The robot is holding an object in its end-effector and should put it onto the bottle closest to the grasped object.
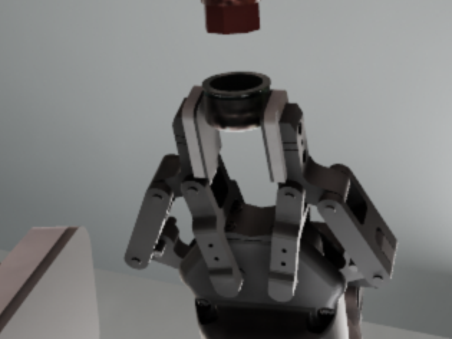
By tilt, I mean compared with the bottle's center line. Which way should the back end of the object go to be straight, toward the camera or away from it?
Toward the camera, by 5°.
